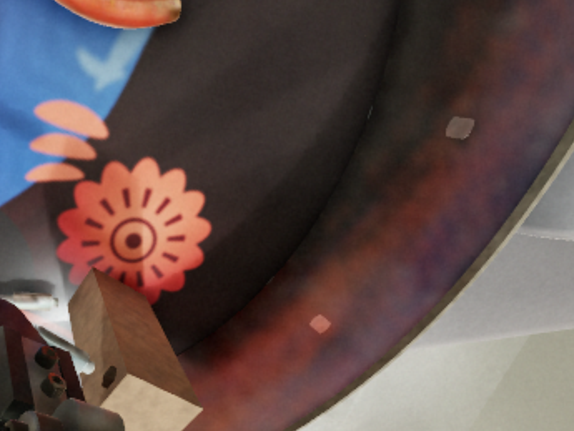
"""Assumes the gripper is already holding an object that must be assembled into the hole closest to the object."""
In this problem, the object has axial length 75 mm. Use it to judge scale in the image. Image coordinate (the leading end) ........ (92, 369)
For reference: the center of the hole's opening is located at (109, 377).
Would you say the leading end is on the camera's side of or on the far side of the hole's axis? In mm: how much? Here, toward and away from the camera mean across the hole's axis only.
6.2 mm to the camera's side

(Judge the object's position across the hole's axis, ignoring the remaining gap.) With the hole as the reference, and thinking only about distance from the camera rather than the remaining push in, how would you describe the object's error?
Closer to the camera than the target

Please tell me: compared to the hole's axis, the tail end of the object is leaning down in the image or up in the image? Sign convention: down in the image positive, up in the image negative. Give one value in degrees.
-4

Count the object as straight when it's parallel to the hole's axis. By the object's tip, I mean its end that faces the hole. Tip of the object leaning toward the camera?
Yes

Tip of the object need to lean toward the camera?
No
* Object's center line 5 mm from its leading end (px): (80, 362)
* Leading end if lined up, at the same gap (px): (85, 366)
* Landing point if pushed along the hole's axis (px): (116, 380)
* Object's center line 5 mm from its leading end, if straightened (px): (80, 363)
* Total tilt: 9°
